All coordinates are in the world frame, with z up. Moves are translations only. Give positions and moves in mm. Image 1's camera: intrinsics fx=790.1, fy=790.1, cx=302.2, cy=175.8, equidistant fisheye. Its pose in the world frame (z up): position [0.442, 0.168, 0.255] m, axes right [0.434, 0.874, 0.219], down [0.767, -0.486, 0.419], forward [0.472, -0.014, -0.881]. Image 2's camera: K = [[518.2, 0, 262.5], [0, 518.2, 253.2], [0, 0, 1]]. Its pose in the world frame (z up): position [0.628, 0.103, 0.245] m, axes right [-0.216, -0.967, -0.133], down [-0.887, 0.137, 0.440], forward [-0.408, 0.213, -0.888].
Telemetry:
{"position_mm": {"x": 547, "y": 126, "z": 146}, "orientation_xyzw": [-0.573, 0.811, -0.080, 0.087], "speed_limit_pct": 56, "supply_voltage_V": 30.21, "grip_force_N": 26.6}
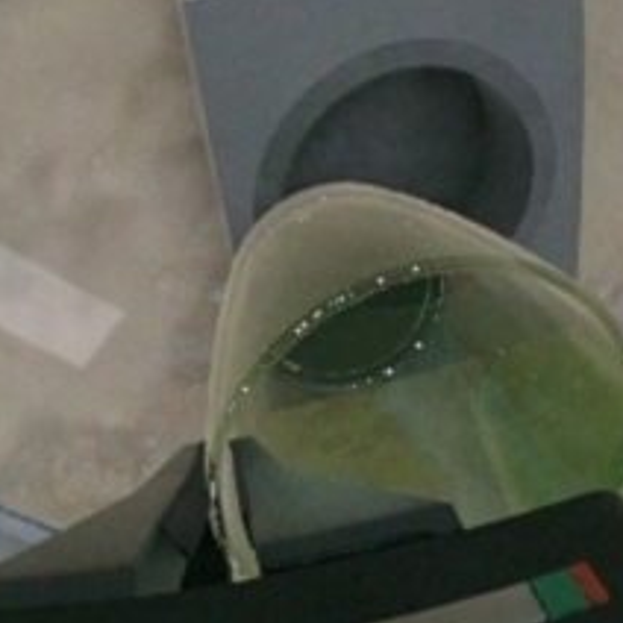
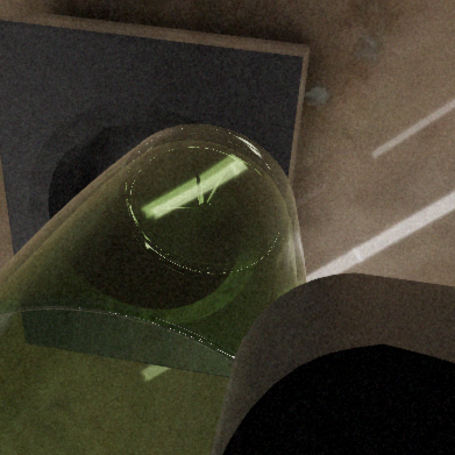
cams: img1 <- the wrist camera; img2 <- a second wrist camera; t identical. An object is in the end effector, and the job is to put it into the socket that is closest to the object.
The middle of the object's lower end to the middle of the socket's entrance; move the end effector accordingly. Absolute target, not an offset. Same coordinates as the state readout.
{"x": 540, "y": 158, "z": 134}
